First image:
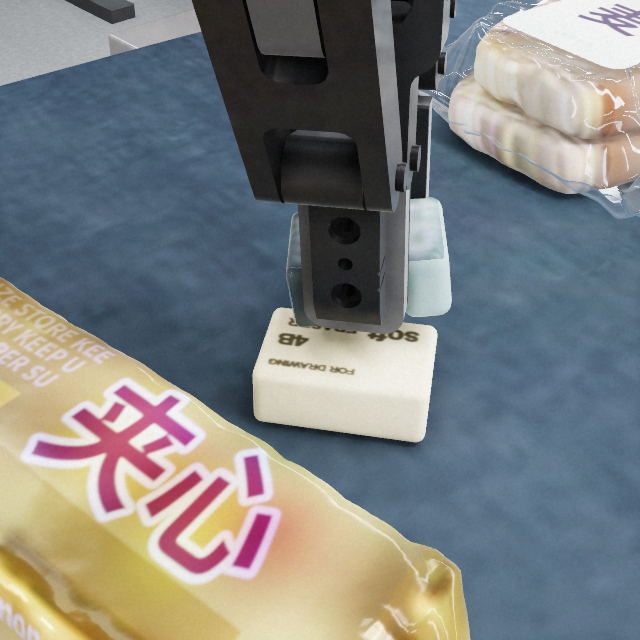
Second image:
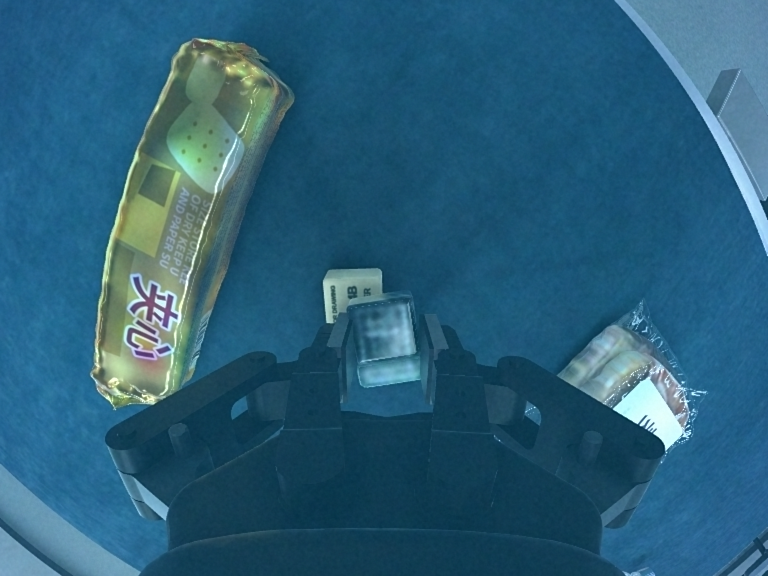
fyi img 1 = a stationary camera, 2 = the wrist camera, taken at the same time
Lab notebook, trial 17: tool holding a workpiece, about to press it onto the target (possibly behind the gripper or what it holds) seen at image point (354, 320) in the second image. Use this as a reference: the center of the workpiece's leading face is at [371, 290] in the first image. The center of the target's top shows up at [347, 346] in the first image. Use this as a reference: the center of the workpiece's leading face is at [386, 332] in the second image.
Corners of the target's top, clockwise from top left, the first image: [275, 303], [437, 323], [428, 395], [251, 371]
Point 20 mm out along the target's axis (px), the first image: [351, 276]
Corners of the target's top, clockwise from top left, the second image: [322, 279], [380, 278], [383, 357], [329, 358]
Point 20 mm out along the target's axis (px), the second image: [350, 340]
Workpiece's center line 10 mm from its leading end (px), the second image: [386, 339]
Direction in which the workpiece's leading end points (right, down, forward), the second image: [0.01, -0.18, 0.98]
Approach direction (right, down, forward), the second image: [0.00, -0.33, 0.94]
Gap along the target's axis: 6 mm
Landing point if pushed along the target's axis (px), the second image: [386, 326]
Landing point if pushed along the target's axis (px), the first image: [370, 310]
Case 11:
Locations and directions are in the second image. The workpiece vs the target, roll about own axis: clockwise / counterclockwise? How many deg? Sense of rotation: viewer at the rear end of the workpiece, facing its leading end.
Counterclockwise, 8 degrees
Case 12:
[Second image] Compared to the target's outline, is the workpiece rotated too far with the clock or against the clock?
against
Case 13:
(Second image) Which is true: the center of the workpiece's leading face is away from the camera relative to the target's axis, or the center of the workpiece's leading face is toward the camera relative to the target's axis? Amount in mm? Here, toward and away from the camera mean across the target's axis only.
Away, 2 mm
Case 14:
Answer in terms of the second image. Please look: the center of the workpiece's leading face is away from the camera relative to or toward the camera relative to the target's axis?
Away
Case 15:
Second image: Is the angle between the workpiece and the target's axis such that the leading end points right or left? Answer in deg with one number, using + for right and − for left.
1
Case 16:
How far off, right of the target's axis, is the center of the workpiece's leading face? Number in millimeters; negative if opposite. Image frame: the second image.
15
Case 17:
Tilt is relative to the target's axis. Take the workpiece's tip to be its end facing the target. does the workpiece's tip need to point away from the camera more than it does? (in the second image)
no
